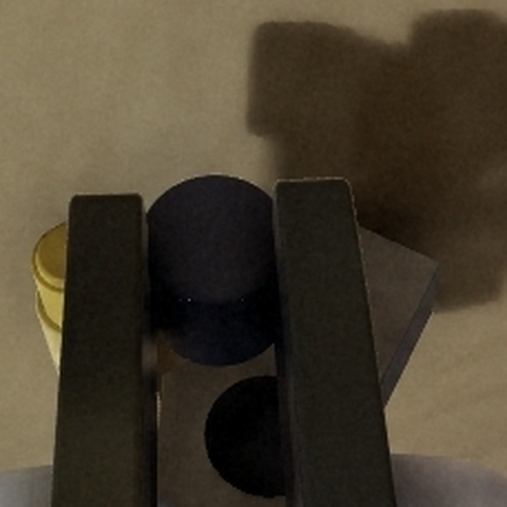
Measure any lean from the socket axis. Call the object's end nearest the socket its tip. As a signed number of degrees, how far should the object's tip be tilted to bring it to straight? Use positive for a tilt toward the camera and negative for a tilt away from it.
+5.2°
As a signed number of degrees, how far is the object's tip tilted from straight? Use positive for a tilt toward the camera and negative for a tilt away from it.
-5.2°
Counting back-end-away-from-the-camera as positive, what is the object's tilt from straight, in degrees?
-5.2 degrees
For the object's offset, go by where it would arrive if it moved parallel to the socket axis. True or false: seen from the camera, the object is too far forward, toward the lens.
False
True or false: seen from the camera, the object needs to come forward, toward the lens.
True
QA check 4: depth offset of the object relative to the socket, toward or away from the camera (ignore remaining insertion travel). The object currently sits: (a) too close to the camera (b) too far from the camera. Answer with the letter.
b
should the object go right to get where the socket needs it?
yes
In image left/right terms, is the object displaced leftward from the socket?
Yes
